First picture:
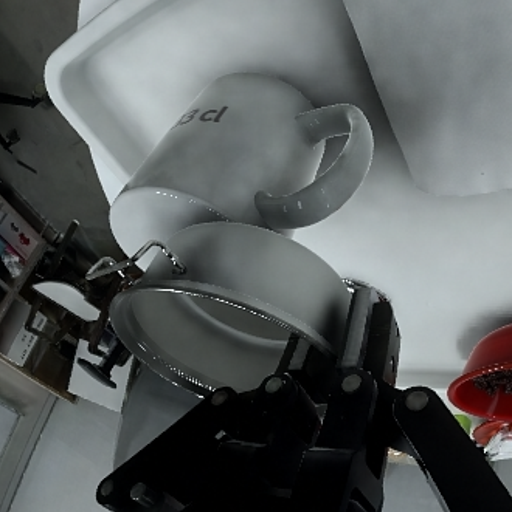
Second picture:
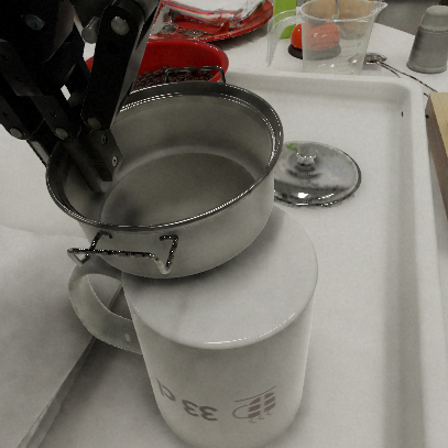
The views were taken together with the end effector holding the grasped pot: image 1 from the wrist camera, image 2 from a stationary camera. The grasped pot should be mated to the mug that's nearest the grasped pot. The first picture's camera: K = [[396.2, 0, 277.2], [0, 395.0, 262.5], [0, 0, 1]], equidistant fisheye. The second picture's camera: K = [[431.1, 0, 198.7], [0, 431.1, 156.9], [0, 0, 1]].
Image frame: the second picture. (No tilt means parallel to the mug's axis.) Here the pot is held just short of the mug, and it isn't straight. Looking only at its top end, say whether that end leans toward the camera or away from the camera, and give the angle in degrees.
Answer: Toward the camera, 2.0°

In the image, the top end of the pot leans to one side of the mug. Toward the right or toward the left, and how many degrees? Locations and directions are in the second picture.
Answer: Toward the left, 4.6°

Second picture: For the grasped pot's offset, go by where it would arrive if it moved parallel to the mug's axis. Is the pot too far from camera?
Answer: Yes

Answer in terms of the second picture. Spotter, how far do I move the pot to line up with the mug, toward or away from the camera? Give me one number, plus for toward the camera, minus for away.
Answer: +30.8 mm

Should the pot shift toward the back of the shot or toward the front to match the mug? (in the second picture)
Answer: Toward the front

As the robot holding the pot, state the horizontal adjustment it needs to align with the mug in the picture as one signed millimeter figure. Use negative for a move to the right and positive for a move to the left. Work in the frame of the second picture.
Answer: -14.2 mm

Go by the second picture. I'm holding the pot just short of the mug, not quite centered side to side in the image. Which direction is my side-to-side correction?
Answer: Rightward.

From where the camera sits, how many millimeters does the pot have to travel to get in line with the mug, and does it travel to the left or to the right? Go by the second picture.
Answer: 14.2 mm, to the right
